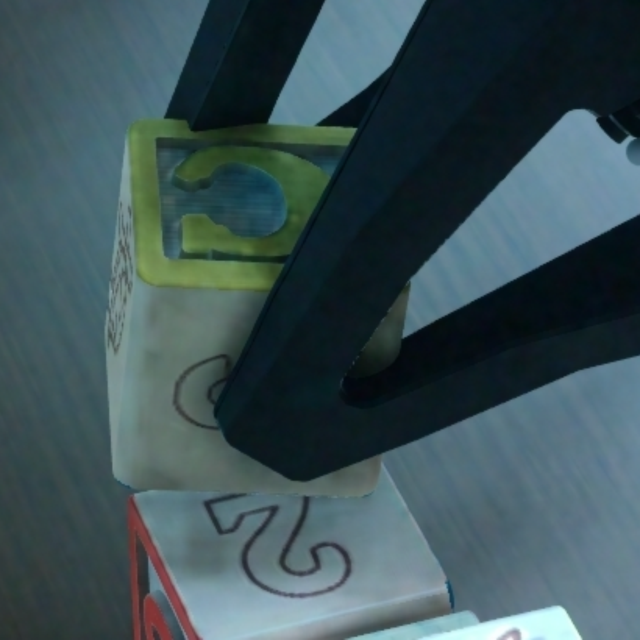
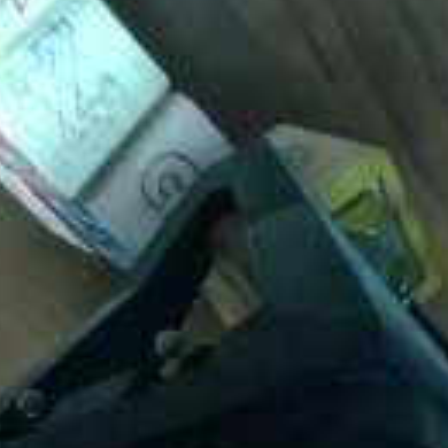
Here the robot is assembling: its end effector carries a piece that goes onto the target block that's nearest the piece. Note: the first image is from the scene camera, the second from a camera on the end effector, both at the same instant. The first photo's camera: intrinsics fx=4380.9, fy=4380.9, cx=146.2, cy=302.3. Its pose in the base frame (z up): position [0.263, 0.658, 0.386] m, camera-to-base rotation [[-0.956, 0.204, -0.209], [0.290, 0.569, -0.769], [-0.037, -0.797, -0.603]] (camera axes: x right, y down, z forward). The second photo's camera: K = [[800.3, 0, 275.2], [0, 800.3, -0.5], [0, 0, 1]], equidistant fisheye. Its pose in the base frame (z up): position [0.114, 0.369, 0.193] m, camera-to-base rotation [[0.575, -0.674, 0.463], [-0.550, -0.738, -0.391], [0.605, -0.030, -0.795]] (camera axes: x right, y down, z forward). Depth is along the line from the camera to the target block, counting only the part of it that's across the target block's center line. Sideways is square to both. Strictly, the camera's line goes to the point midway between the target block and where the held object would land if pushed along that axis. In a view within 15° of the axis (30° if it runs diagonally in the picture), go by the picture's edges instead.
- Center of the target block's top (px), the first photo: [287, 537]
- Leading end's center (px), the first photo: [238, 409]
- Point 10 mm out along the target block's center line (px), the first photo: [286, 469]
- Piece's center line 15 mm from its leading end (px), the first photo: [252, 307]
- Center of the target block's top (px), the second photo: [184, 200]
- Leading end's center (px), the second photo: [257, 227]
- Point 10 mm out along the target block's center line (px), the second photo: [212, 209]
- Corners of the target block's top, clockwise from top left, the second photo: [187, 92], [271, 188], [182, 302], [84, 212]
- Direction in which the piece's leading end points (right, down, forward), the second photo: [-0.50, 0.00, 0.87]
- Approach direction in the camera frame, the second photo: [-0.61, 0.03, 0.80]
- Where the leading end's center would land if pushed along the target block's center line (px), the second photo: [218, 214]
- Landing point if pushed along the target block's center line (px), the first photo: [241, 499]
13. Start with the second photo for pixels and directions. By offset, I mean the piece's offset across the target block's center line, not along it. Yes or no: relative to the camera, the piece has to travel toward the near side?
Yes
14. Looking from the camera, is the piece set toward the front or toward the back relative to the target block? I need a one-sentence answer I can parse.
It is set toward the back.
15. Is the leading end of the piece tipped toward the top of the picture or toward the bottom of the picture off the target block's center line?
Up
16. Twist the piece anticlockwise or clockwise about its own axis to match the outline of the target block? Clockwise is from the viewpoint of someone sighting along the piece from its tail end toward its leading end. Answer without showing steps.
Anticlockwise
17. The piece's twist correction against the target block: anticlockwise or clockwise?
The twist correction is anticlockwise.
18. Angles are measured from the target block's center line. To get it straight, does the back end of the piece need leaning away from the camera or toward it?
Away from the camera
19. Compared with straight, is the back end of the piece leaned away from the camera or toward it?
Toward the camera
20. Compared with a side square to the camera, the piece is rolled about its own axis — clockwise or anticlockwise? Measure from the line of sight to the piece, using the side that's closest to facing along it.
Clockwise
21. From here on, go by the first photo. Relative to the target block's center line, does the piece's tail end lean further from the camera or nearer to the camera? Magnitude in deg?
2 deg nearer
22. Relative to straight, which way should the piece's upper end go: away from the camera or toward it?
Its upper end should go away from the camera.
